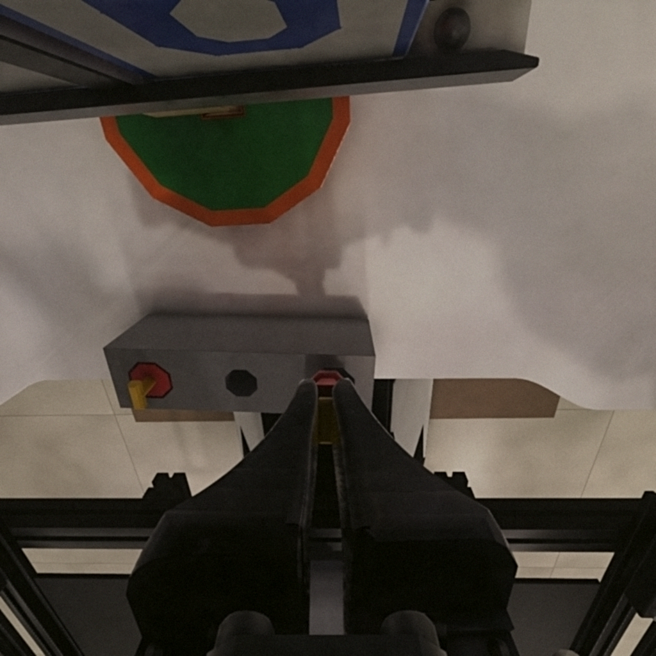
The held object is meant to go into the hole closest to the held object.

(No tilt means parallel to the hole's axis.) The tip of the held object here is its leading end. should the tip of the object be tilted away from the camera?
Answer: no
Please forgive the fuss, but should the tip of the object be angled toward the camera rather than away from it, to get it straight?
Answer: Yes
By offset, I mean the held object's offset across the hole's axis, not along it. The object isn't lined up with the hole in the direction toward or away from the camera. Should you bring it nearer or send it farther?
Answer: Farther
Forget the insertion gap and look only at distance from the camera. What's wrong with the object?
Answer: Too close to the camera.
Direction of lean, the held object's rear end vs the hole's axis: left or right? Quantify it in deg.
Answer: 0 degrees
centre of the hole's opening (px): (333, 386)
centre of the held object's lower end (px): (327, 389)
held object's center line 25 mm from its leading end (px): (326, 401)
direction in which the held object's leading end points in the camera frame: [0.01, -0.01, 1.00]
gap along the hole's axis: 6 mm
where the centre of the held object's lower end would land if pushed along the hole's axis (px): (328, 382)
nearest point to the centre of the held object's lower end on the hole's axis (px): (332, 393)
